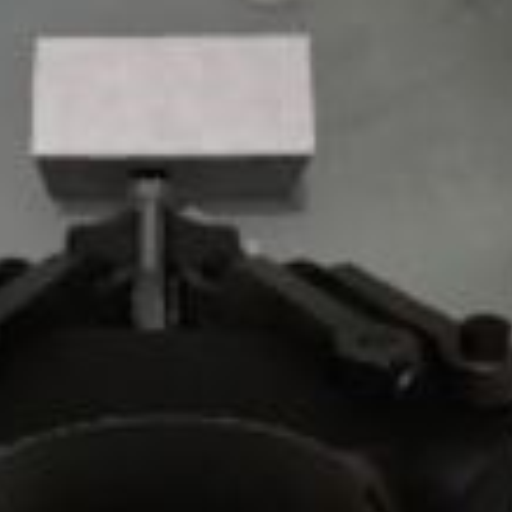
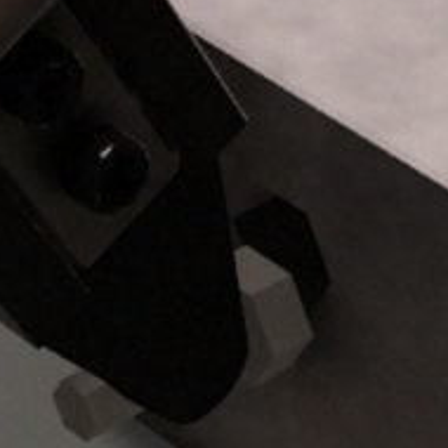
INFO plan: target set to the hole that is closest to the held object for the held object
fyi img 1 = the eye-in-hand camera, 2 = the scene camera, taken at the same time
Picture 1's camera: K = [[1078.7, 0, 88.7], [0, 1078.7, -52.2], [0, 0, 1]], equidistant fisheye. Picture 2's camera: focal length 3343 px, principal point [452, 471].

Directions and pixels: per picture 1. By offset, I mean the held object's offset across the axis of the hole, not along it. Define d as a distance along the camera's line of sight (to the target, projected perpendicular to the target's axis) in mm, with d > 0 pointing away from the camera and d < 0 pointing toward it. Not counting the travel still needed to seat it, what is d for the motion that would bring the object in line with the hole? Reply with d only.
-5

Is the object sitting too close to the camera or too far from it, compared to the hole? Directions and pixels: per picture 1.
Too far
